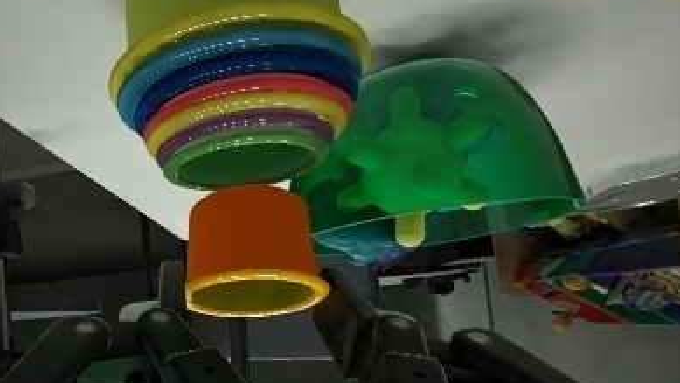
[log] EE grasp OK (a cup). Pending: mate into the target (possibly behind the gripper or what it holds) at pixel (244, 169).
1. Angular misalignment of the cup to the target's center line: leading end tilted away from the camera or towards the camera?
away
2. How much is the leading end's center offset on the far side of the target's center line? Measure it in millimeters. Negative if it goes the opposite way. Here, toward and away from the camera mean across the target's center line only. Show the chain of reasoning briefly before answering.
Leading end at (247, 209), target at (244, 169)
Gap along the axis ≈ 10.8 mm
Pushed straight in, it lands at (244, 179)
Its miss has a component of 10.2 px away from the camera
Scale that way ≈ 0.81 px/mm
Offset = 10.2 / 0.81 = 12.6 mm
Answer: +12.6
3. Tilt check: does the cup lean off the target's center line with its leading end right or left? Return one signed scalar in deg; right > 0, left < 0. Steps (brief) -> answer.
Leading end at (247, 209)
30 mm back along its center line: (250, 288)
If it were straight, that would be at (255, 291)
The difference has a component of 4.1 px left
At about 2.88 px/mm, that's 4.1 / 2.88 = 1.4 mm
Its tail end leans asin(1.4 / 30) = 3° that way, so its leading end points right
Answer: +3
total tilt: 14 degrees
